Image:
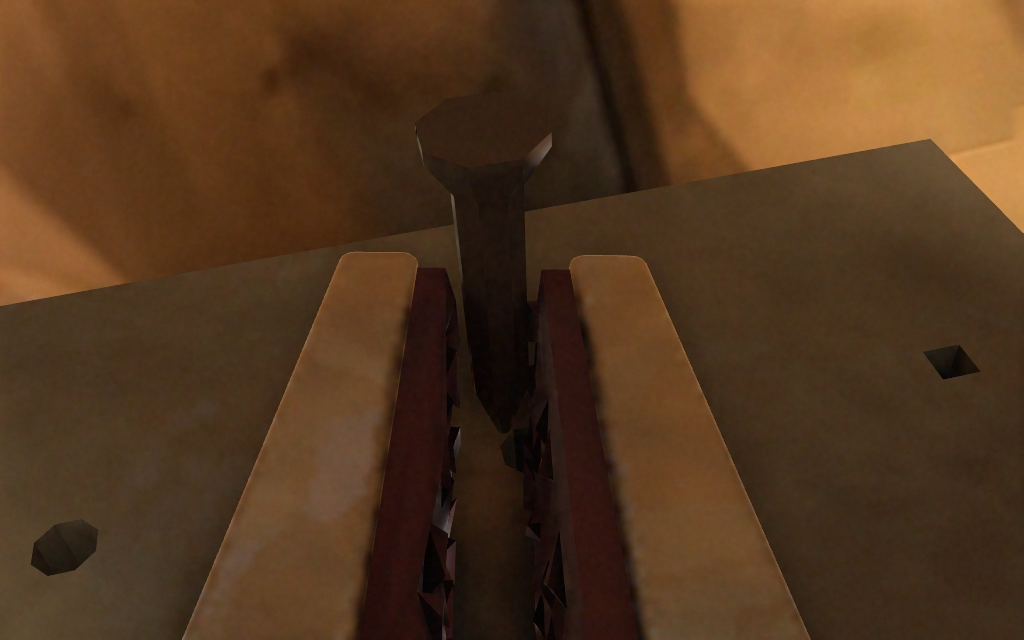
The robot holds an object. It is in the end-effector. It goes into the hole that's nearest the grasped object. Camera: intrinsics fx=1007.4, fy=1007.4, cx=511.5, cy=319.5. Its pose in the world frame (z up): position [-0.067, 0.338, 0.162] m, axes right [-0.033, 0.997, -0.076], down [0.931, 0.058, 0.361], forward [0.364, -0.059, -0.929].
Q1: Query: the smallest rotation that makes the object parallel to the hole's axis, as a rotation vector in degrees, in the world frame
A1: [0, 0, 1]

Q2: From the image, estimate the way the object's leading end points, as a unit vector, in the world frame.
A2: [0.93, 0.04, -0.38]

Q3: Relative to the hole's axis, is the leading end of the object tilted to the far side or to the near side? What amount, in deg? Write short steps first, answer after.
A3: Leading end at [503, 429]
20 mm back along its center line: [489, 228]
If it were straight, that would be at [484, 227]
The difference has a component of 1.5 px to the near side
At about 9.36 px/mm, that's 1.5 / 9.36 = 0.2 mm
Its back end leans asin(0.2 / 20) = 1° that way, so its leading end points to the far side
Final answer: Far side, 1°

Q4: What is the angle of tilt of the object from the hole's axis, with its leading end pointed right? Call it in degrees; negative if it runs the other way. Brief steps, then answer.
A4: Leading end at [503, 429]
20 mm back along its center line: [489, 228]
If it were straight, that would be at [484, 227]
The difference has a component of 5.3 px right
At about 15.33 px/mm, that's 5.3 / 15.33 = 0.3 mm
Its back end leans asin(0.3 / 20) = 1° that way, so its leading end points left
Final answer: -1

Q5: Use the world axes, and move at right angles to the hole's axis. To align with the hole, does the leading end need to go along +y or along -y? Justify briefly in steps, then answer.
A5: Move right ≈ 2.1 mm, along [-0.11, 0.99, -0.11]
Move to the far side ≈ 0.7 mm, along [-0.36, -0.14, -0.92]
y: 2.1 × 0.99 + 0.7 × -0.14 = 2.0 mm
Final answer: +y

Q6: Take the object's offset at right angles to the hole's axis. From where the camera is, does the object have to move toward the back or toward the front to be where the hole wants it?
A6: back

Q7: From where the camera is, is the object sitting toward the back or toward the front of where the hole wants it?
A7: front

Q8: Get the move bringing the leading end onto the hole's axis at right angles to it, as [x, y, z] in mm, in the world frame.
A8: [-0.5, 2.0, -0.9]

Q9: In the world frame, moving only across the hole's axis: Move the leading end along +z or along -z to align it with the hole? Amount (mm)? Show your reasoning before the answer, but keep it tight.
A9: Move right ≈ 2.1 mm, along [-0.11, 0.99, -0.11]
Move to the far side ≈ 0.7 mm, along [-0.36, -0.14, -0.92]
z: 2.1 × -0.11 + 0.7 × -0.92 = -0.9 mm
Final answer: -z, 0.9 mm

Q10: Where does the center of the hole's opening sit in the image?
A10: [531, 449]

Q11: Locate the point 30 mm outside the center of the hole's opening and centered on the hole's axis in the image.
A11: [509, 134]

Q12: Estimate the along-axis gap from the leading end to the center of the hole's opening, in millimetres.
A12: 3.6 mm

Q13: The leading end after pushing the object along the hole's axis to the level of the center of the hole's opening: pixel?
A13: [506, 458]
